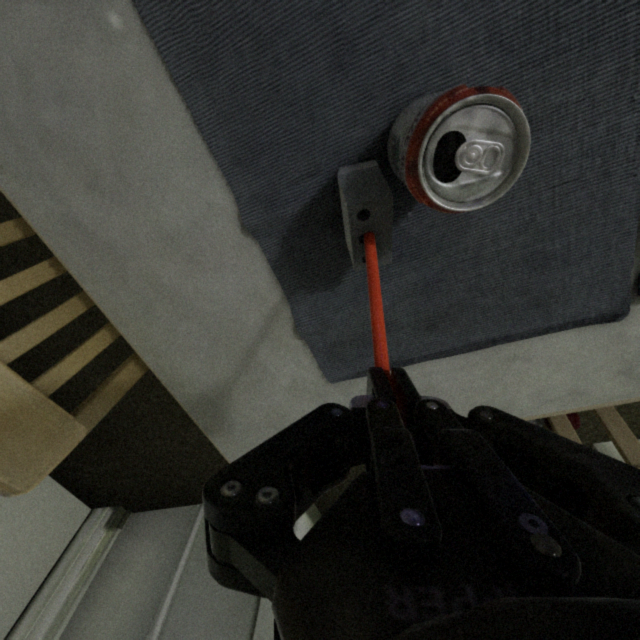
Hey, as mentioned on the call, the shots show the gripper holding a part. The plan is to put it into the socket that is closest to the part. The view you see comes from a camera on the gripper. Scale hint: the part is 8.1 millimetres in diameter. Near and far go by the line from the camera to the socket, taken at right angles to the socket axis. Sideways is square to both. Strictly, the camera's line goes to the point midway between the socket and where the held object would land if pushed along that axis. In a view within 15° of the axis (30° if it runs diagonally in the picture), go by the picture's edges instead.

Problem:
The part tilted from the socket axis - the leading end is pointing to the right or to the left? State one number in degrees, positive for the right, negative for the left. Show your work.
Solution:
Leading end at (369, 235)
50 mm back along its center line: (374, 285)
If it were straight, that would be at (386, 283)
The difference has a component of 12.4 px to the left
At about 1.54 px/mm, that's 12.4 / 1.54 = 8.1 mm
Its tail end leans asin(8.1 / 50) = 9° that way, so its leading end points to the right
Final answer: +9
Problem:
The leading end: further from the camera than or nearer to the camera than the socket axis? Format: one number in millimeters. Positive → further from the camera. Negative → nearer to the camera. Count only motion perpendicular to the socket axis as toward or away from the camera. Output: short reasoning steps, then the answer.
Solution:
Leading end at (369, 235), socket at (365, 238)
Gap along the axis ≈ 0.7 mm
Pushed straight in, it lands at (368, 234)
Its miss has a component of 2.4 px nearer to the camera
Scale that way ≈ 1.0 px/mm
Offset = 2.4 / 1.0 = 2.4 mm
Final answer: -2.4
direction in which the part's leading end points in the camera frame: [0.02, -0.82, 0.57]
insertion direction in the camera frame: [-0.14, -0.79, 0.60]
